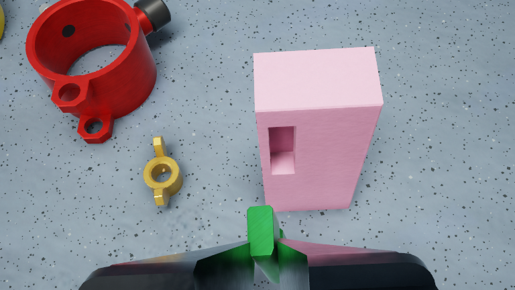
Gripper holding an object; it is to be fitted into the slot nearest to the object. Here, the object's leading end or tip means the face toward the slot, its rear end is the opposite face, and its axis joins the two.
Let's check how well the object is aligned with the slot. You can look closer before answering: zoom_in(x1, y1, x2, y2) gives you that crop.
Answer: zoom_in(60, 10, 340, 290)
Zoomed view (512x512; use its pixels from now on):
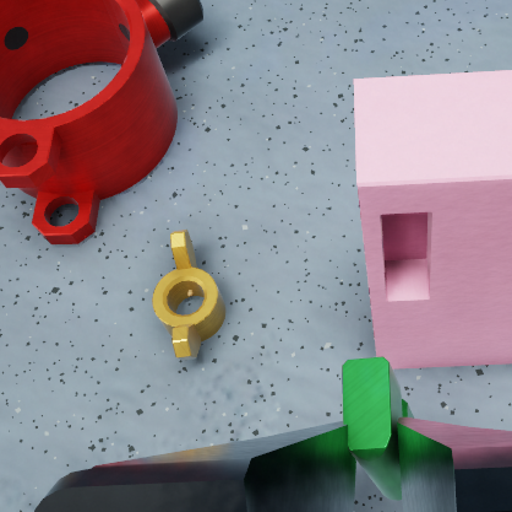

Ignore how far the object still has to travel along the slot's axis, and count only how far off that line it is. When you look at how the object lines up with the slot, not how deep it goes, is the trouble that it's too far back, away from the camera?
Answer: No

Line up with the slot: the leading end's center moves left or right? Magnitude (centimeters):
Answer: right, 0.7 cm

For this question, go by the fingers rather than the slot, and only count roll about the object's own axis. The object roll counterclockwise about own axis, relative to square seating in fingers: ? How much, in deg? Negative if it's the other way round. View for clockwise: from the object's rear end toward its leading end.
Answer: +6

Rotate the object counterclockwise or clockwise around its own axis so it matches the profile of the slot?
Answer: clockwise

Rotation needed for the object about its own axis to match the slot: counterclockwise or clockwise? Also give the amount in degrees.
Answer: clockwise, 7 degrees

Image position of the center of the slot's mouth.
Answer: [407, 261]

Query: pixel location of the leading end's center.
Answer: [382, 391]

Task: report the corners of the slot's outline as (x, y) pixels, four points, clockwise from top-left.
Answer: [379, 214], [432, 211], [429, 299], [386, 301]

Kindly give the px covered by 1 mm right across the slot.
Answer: 4.0

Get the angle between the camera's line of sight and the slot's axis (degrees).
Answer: 64 degrees

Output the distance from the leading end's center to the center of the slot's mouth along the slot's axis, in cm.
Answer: 3.5 cm

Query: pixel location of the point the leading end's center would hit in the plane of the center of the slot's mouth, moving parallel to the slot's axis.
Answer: [377, 257]

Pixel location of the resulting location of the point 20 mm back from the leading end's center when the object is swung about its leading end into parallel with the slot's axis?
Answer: [385, 478]
